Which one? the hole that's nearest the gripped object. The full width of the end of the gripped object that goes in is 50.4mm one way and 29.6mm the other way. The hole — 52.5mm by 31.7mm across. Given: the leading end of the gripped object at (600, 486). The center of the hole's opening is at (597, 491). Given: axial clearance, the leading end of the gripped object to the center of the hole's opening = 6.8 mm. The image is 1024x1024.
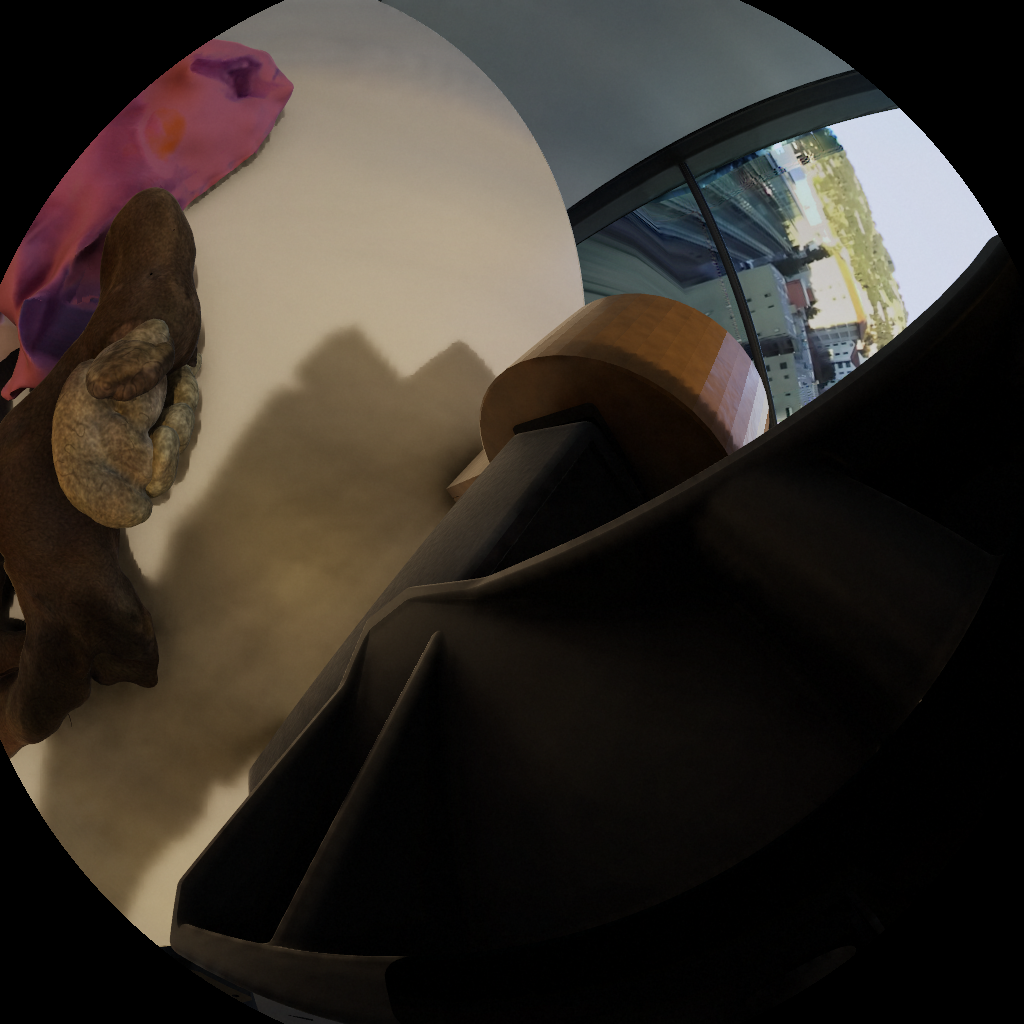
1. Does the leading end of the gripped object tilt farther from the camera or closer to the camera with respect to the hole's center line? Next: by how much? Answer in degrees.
closer, 6°
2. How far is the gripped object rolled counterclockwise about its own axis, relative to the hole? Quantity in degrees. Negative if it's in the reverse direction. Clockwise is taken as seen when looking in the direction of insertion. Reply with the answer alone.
-1
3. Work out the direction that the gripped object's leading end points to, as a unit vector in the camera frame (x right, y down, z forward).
[0.58, -0.74, 0.34]
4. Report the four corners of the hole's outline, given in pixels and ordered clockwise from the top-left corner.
(520, 435), (593, 415), (669, 547), (598, 543)
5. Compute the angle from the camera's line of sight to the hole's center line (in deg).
54°
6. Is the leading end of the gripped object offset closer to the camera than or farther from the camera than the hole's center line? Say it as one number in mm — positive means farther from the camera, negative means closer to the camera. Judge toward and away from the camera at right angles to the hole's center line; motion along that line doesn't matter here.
-12.1
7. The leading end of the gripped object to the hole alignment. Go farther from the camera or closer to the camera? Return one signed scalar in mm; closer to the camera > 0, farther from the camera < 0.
-12.1
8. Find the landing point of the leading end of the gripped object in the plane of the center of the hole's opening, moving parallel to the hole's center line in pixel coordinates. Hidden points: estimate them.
(610, 471)
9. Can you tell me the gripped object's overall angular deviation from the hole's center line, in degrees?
6°
